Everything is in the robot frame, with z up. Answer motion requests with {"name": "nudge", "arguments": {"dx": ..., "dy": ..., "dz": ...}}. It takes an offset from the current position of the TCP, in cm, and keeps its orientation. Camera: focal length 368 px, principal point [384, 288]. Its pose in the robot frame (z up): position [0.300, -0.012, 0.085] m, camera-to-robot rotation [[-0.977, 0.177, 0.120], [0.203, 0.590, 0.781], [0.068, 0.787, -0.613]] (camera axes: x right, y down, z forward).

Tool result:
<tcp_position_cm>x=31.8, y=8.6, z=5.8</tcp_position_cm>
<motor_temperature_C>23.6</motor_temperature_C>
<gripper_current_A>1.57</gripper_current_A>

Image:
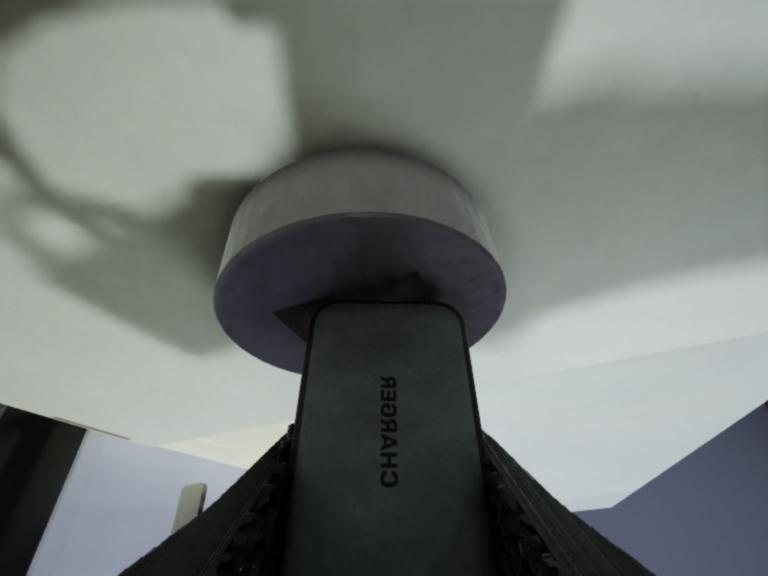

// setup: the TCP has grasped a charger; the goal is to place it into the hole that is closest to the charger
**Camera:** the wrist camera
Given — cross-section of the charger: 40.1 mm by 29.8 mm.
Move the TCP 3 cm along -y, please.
{"name": "nudge", "arguments": {"dx": 0.0, "dy": -3.0, "dz": 0.0}}
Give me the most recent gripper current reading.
1.57 A
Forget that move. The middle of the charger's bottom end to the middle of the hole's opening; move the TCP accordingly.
{"name": "nudge", "arguments": {"dx": 0.6, "dy": -0.1, "dz": -0.2}}
